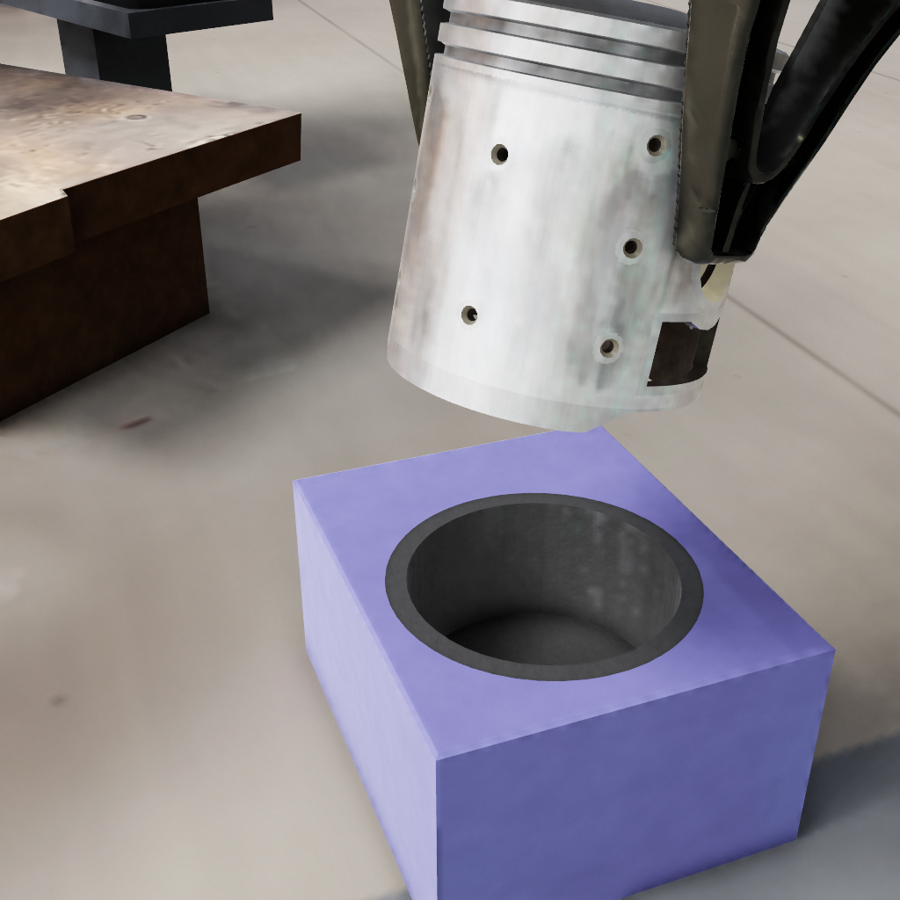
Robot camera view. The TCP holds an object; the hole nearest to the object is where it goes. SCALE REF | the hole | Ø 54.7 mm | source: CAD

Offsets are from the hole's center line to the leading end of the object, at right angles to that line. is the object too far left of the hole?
yes

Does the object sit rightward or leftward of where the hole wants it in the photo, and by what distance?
Leftward, 2.1 mm

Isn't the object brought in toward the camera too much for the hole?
Yes

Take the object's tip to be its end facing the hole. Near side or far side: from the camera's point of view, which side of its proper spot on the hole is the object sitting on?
Near side

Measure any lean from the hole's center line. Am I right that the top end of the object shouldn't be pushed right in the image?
Yes

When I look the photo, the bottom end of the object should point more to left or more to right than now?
right

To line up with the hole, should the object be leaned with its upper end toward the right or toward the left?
Its upper end should be leaned toward the left.

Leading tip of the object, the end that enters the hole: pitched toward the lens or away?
Toward the lens

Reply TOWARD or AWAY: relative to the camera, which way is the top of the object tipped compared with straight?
AWAY
